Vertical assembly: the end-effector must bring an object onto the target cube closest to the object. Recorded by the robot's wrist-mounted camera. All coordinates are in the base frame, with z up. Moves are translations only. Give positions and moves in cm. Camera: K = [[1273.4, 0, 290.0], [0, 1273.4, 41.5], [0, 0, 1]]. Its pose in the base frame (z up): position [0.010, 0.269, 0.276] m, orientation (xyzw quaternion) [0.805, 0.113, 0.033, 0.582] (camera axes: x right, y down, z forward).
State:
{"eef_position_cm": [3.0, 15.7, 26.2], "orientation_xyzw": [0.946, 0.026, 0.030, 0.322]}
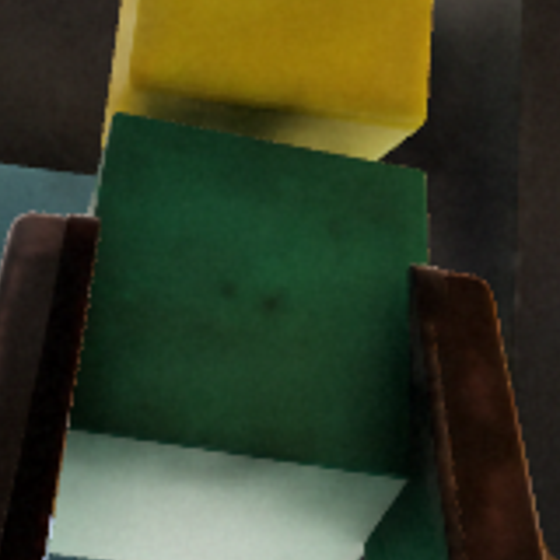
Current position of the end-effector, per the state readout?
[3.0, 15.7, 26.2]

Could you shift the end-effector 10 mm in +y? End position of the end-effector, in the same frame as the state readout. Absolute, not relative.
[3.0, 16.7, 26.2]

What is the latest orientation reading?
[0.946, 0.026, 0.030, 0.322]
